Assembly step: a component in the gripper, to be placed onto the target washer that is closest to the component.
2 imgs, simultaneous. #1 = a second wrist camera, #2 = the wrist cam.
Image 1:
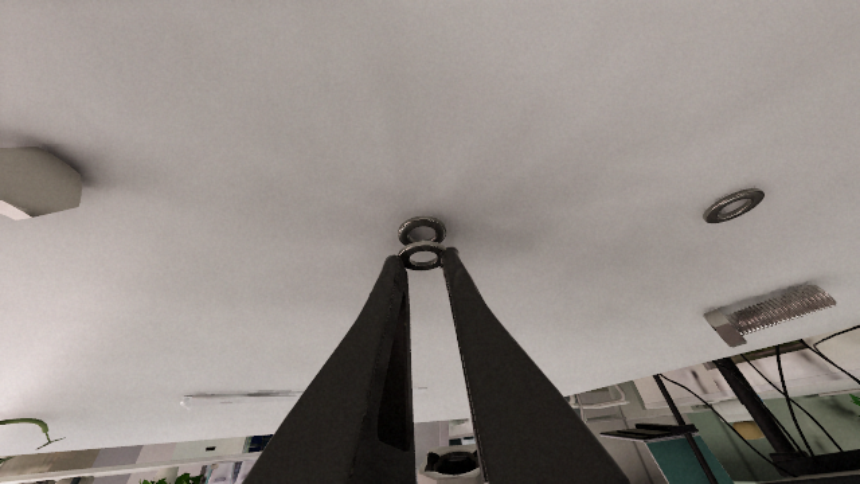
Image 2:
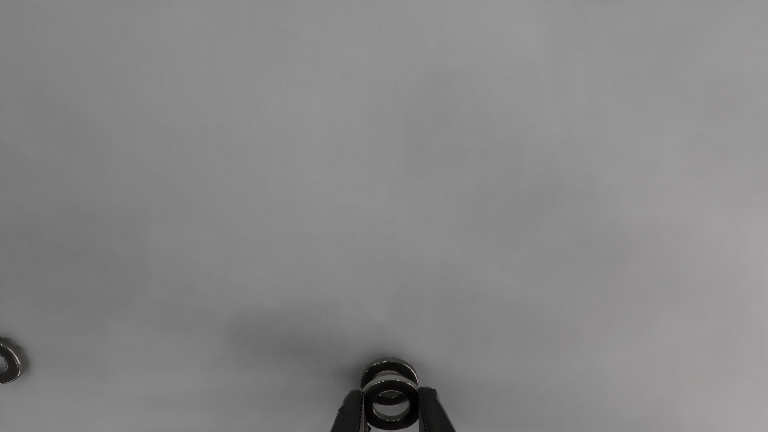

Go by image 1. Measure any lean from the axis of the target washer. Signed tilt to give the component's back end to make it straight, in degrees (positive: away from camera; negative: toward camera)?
-3°
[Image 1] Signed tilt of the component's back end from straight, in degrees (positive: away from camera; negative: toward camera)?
+3°
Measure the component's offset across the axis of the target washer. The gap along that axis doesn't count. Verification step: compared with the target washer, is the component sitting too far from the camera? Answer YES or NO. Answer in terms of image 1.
YES
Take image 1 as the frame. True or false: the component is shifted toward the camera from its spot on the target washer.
False
